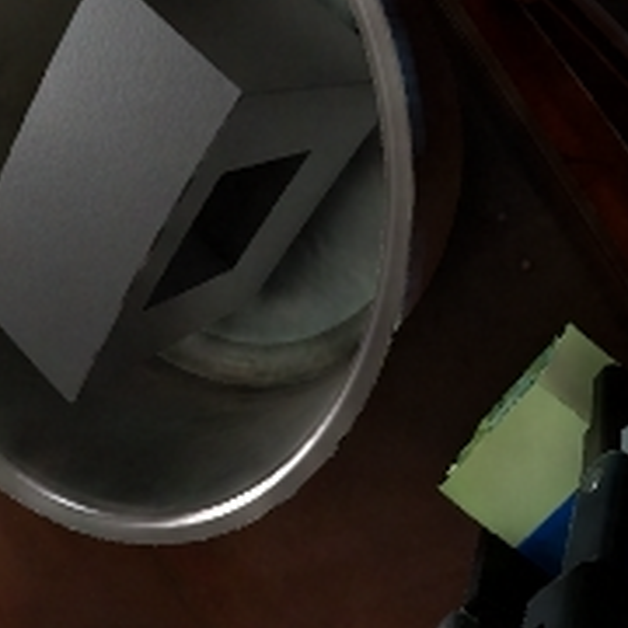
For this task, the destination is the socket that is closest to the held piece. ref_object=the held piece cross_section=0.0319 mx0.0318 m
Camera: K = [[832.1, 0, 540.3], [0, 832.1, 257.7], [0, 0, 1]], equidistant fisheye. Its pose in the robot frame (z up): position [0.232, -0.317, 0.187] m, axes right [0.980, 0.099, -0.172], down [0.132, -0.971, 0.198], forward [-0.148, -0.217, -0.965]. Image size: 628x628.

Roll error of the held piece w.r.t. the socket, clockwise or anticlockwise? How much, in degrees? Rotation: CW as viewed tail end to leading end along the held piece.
Anticlockwise, 2 deg
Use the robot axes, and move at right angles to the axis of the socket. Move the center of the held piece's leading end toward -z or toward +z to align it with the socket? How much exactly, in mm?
+z, 3 mm
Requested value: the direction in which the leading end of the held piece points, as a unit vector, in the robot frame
[-0.84, 0.55, 0.00]
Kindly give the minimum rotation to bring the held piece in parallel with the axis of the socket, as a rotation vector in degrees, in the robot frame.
[0, 0, -1]
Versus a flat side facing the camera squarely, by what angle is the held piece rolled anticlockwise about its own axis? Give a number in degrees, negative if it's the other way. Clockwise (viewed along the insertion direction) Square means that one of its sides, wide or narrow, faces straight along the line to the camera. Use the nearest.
29
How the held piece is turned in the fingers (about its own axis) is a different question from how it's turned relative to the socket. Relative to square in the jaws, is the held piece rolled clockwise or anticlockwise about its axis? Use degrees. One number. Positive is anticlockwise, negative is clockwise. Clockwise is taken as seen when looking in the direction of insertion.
-1
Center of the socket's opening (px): (228, 227)
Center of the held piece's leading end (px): (506, 403)
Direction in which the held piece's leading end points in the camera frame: [-0.77, -0.64, 0.00]
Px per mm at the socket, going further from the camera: 1.4
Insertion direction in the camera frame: [-0.76, -0.65, 0.00]
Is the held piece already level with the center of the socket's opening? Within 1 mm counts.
No
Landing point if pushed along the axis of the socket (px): (260, 186)
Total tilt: 1 deg
